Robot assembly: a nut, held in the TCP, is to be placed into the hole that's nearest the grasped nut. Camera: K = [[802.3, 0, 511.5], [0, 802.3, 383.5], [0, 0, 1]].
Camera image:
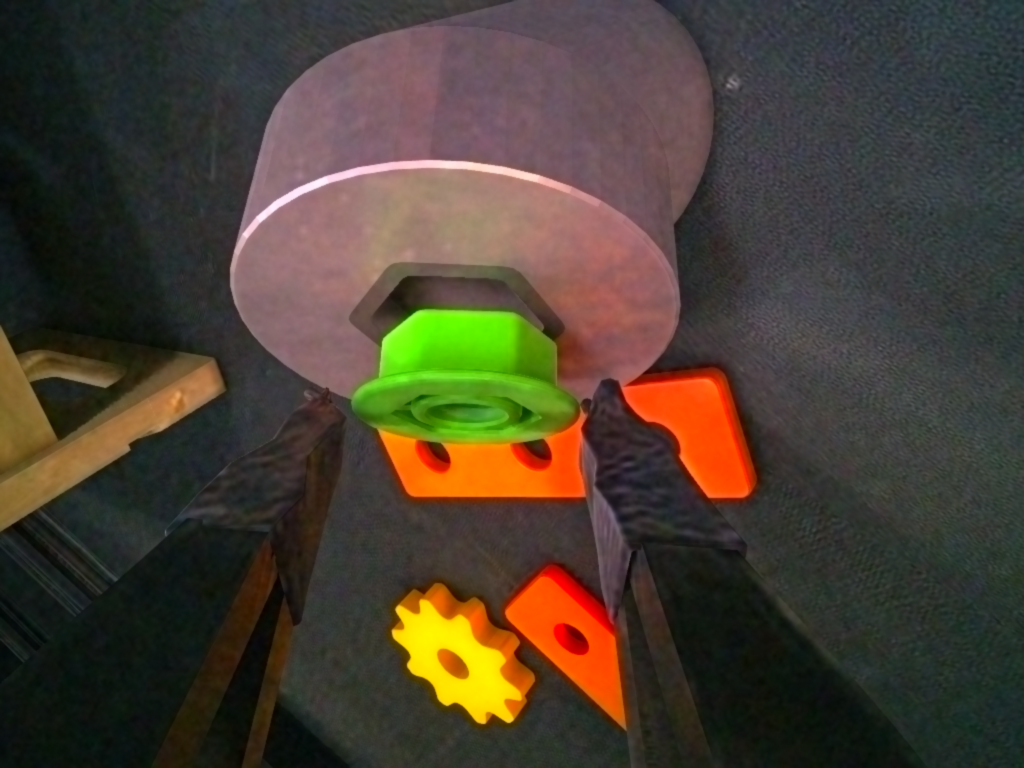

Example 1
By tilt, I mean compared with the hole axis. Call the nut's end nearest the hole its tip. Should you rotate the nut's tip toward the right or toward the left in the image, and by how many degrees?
Toward the right, 1.6°
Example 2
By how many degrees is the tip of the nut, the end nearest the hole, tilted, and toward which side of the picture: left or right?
1.6° to the left
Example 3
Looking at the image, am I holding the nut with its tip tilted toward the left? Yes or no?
Yes
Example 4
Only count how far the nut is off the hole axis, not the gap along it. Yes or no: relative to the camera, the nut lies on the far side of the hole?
No
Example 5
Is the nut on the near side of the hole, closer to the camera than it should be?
Yes
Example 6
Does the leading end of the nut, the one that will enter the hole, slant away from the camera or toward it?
toward
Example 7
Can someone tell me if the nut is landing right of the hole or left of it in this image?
It's landing right of it.
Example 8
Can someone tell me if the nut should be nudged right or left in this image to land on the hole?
It should be nudged left.
